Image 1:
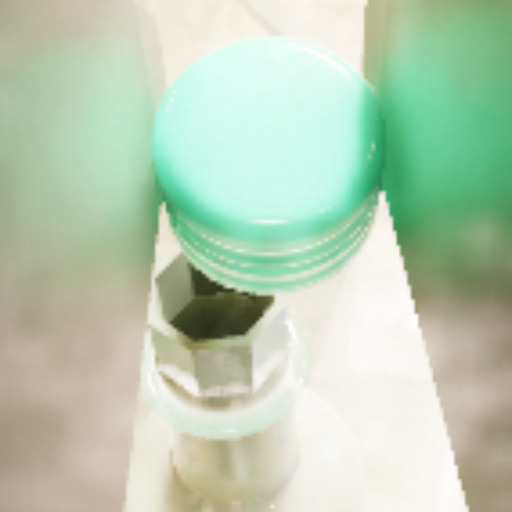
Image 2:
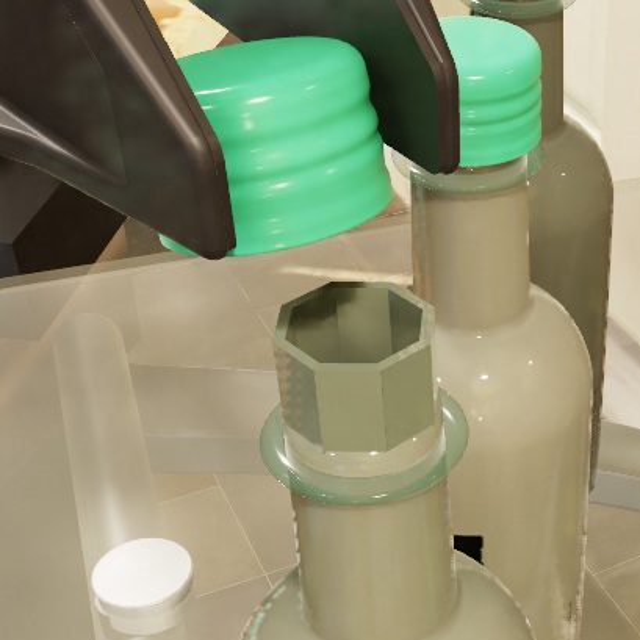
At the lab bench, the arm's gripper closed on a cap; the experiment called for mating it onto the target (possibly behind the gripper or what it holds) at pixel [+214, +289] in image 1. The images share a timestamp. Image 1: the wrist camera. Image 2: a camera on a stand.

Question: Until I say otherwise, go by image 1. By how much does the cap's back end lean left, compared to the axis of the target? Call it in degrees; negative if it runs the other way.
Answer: 1
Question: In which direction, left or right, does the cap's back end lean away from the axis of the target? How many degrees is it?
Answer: 1 degree left
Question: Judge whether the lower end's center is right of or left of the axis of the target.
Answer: Right
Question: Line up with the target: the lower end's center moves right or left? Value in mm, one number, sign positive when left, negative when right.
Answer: 8.4
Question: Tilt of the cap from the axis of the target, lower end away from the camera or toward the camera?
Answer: Away
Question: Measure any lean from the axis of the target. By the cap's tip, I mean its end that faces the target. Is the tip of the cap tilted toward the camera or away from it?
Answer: away
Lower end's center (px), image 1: [271, 196]
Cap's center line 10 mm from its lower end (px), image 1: [269, 155]
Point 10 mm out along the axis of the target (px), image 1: [208, 243]
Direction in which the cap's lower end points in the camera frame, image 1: [0.06, 0.44, 0.90]
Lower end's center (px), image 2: [278, 214]
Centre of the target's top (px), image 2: [354, 324]
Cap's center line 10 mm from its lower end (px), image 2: [256, 125]
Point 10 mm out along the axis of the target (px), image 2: [348, 254]
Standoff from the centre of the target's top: 18.4 mm
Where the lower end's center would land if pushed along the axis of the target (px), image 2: [296, 350]
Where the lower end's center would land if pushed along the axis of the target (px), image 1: [275, 284]
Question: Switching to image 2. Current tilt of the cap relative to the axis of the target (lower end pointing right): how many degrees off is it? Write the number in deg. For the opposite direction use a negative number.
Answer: 7
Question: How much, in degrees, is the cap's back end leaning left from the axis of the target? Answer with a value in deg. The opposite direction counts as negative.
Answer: 7
